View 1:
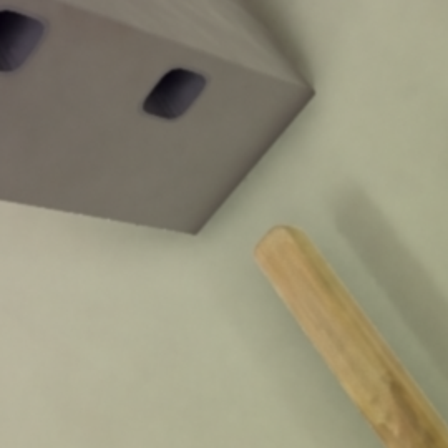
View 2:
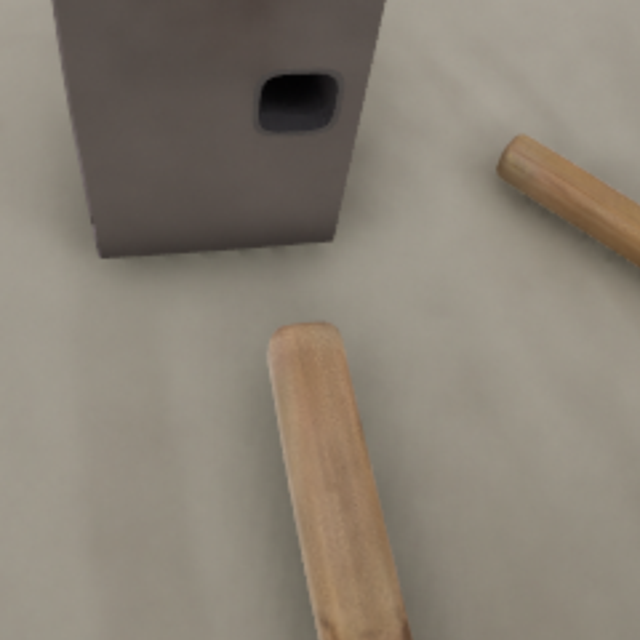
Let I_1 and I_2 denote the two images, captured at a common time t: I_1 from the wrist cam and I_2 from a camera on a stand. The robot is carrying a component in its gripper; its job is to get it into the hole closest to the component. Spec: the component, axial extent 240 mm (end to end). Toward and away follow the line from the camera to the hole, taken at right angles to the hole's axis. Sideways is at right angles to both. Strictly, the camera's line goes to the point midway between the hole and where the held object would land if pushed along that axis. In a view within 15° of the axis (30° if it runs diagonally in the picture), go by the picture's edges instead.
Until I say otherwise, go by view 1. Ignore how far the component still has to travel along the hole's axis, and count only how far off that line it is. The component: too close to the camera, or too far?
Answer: Too far
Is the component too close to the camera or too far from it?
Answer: Too far
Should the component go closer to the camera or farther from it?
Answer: Closer
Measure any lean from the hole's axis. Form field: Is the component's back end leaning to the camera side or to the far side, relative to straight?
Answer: The back end leans 2° to the far side.
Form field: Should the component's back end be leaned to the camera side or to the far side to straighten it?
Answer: The back end should be leaned 2° to the camera side.
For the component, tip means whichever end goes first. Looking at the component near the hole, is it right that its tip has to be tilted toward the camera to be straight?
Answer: No
